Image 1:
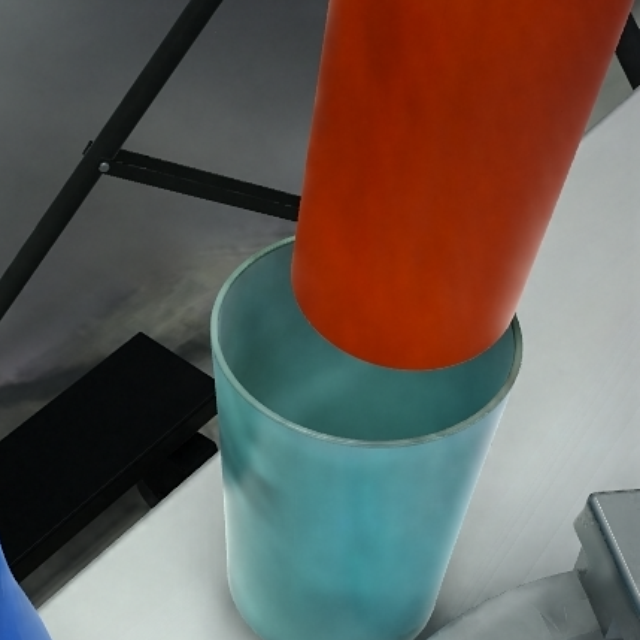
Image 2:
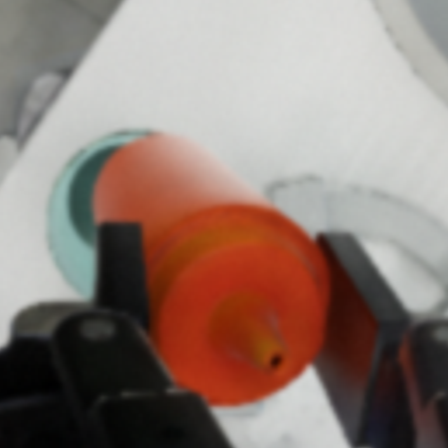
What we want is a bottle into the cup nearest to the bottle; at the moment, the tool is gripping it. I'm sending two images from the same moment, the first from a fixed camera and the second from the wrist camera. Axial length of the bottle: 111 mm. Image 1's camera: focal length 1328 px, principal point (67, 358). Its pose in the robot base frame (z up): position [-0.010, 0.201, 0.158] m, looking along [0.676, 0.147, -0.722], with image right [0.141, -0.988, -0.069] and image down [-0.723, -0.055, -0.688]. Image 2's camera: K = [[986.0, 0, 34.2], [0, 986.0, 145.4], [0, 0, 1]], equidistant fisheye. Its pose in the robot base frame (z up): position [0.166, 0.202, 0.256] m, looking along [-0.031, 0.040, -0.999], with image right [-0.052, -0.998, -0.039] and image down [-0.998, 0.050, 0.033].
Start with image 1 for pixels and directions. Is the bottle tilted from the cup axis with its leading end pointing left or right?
left

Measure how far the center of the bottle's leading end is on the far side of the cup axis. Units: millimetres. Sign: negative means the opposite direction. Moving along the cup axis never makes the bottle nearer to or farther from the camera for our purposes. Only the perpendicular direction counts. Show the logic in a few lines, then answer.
Leading end at (402, 283), cup at (363, 327)
Gap along the axis ≈ 4.4 mm
Pushed straight in, it lands at (398, 303)
Its miss has a component of 28.2 px away from the camera
Scale that way ≈ 4.52 px/mm
Offset = 28.2 / 4.52 = 6.2 mm
Answer: 6.2

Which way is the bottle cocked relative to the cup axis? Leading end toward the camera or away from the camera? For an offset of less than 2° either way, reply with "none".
away

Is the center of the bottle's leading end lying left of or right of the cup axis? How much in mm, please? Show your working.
Leading end at (402, 283), cup at (363, 327)
Gap along the axis ≈ 4.4 mm
Pushed straight in, it lands at (398, 303)
Its miss has a component of 31.3 px right
Scale that way ≈ 6.63 px/mm
Offset = 31.3 / 6.63 = 4.7 mm
Answer: right, 4.7 mm
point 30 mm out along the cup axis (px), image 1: (384, 173)
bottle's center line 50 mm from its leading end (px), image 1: (468, 25)
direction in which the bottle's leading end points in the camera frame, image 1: [0.04, 0.59, 0.81]
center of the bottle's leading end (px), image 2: (161, 201)
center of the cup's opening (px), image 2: (139, 223)
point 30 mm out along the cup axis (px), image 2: (148, 238)
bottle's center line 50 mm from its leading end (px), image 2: (197, 255)
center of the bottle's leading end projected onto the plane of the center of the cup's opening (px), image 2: (160, 199)

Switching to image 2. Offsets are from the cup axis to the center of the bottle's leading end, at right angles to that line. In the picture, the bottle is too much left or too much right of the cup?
Too much right

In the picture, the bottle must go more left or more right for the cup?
More left
